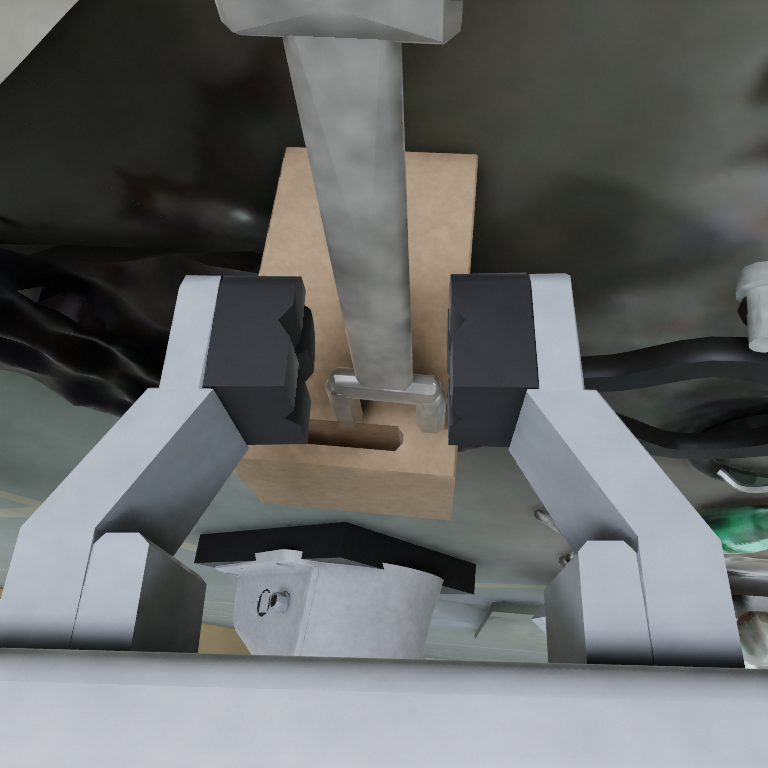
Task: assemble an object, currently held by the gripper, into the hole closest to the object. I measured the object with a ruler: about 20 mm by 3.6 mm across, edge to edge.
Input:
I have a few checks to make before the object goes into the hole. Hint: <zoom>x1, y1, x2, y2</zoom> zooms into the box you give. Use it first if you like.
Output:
<zoom>160, 140, 530, 510</zoom>
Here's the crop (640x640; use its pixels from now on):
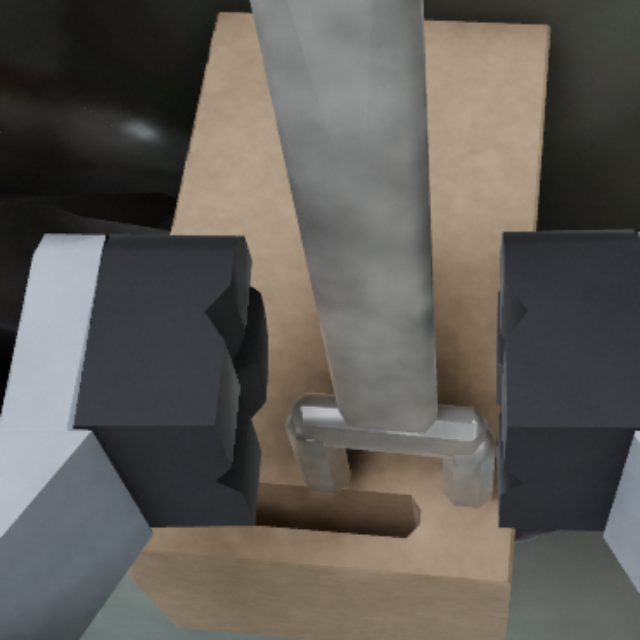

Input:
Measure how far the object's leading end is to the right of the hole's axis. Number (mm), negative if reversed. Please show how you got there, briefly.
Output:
Leading end at (397, 487), hole at (322, 509)
Gap along the axis ≈ 3.0 mm
Pushed straight in, it lands at (399, 497)
Its miss has a component of 76.9 px to the right
Scale that way ≈ 9.23 px/mm
Offset = 76.9 / 9.23 = 8.3 mm
Final answer: 8.3

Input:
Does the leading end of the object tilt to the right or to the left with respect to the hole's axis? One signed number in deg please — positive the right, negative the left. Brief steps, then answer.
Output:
Leading end at (397, 487)
50 mm back along its center line: (364, 222)
If it were straight, that would be at (355, 229)
The difference has a component of 10.5 px to the right
At about 14.73 px/mm, that's 10.5 / 14.73 = 0.7 mm
Its tail end leans asin(0.7 / 50) = 1° that way, so its leading end points to the left
Final answer: -1

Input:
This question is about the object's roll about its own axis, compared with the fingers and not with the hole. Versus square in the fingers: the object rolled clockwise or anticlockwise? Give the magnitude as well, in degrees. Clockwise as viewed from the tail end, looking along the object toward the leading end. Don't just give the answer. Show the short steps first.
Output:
Across its leading end, its midline runs from (304, 478) to (491, 497)
Square in the fingers, that would run from (303, 487) to (492, 488)
So it's rolled about 6° clockwise
Final answer: Clockwise, 6°
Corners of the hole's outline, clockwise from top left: (230, 480), (422, 495), (418, 539), (222, 522)
